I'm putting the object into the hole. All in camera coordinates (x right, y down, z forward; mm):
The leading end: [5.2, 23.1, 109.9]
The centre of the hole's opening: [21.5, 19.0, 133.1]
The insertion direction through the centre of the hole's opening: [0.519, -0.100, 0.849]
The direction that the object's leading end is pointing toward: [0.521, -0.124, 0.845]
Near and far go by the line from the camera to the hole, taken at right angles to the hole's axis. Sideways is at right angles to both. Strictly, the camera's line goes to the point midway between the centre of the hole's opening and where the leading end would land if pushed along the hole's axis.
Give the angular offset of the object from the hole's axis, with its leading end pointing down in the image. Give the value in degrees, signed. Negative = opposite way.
-1
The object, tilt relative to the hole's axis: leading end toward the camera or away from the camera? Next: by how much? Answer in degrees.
toward, 1°
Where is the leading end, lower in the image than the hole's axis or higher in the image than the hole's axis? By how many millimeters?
0 mm
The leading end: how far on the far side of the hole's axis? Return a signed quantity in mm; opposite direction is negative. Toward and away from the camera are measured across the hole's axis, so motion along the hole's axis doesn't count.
2
